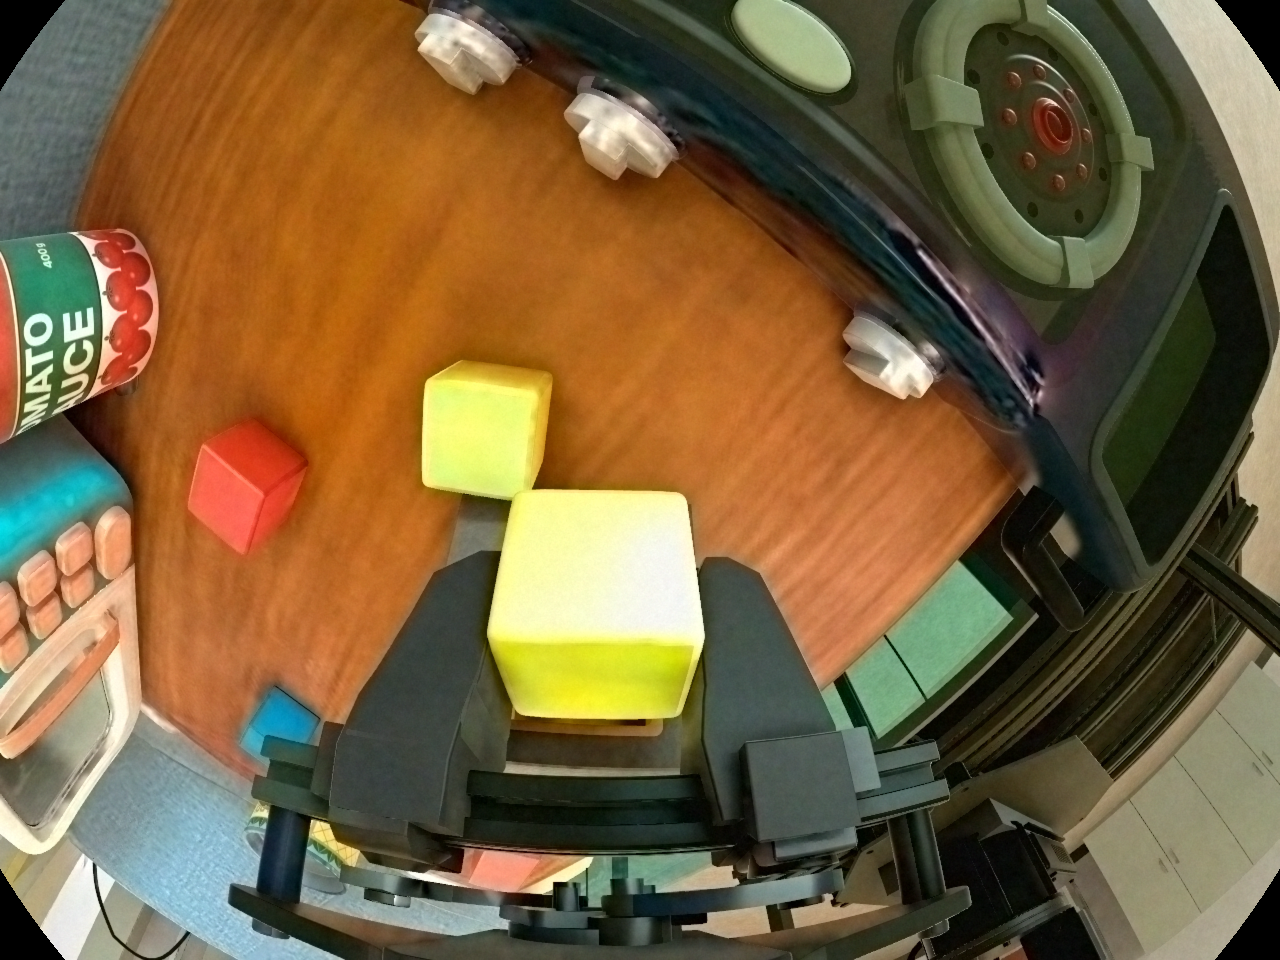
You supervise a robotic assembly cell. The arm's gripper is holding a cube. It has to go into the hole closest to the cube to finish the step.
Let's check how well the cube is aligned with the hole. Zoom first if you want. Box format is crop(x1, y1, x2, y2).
crop(450, 490, 800, 840)
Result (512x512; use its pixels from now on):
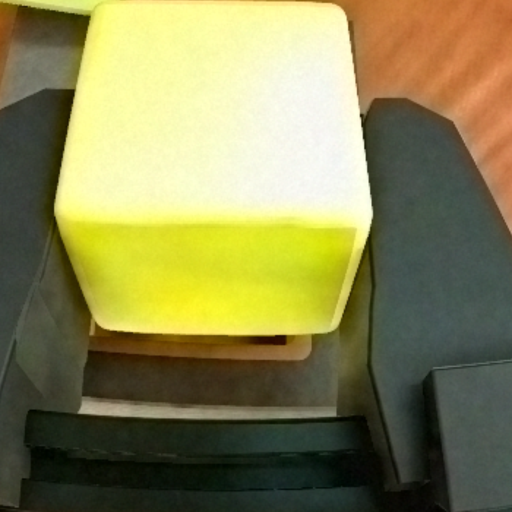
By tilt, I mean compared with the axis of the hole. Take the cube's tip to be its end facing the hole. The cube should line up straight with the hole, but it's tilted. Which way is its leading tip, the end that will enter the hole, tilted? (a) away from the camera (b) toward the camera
b
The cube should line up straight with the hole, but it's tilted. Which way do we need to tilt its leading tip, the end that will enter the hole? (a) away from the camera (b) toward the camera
a
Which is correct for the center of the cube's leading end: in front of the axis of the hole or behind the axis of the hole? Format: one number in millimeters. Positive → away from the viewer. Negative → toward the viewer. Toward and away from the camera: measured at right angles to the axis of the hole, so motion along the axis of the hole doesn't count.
-6
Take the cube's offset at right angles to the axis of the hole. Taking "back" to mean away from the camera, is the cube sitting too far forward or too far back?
too far forward
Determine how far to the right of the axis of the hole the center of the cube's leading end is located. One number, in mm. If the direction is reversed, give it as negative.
4
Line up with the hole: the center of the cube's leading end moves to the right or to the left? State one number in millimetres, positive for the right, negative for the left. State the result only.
-4
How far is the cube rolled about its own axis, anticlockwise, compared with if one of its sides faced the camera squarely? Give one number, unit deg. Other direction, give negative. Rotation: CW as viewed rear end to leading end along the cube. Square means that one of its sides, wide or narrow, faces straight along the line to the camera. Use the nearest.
-3
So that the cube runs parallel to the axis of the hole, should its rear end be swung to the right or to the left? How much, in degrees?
0 degrees
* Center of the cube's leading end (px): (218, 235)
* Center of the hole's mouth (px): (188, 242)
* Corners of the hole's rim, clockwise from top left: (96, 146), (293, 154), (295, 345), (73, 333)
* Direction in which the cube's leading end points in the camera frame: [-0.04, 0.75, 0.67]
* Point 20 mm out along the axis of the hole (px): (182, 188)
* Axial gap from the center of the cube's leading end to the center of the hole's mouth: 18 mm
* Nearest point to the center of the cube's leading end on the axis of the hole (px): (183, 194)
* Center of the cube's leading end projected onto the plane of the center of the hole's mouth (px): (219, 278)
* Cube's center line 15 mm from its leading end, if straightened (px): (217, 187)
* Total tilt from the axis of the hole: 8 degrees
